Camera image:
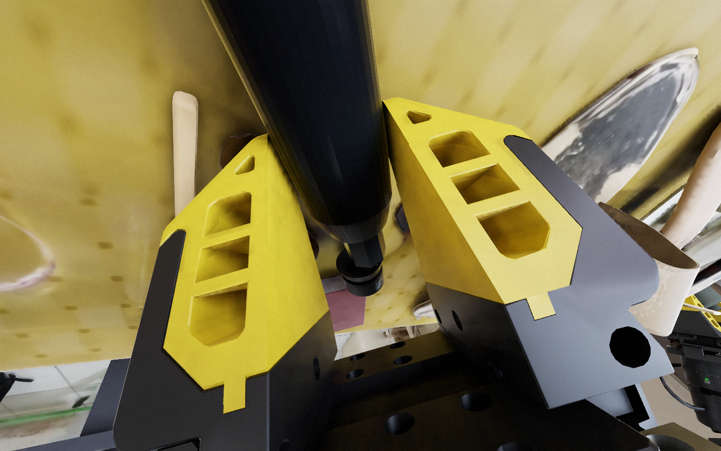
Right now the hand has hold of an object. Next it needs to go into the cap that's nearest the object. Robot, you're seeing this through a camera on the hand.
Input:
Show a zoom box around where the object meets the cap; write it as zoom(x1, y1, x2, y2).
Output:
zoom(290, 130, 480, 320)
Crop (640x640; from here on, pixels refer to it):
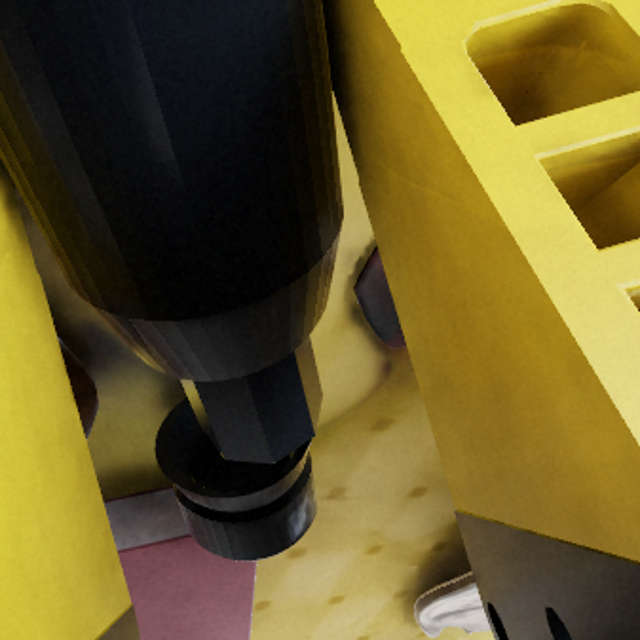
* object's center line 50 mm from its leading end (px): (178, 136)
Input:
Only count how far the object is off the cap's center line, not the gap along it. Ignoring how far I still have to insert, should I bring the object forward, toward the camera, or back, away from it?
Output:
I should bring it back.
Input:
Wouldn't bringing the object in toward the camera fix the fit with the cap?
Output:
No
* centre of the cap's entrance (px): (234, 434)
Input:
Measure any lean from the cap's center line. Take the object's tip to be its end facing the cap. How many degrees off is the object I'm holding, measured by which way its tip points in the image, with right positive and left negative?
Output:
4°
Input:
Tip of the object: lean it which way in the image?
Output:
Left
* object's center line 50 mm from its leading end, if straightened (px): (211, 127)
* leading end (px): (261, 412)
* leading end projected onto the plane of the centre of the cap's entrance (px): (268, 450)
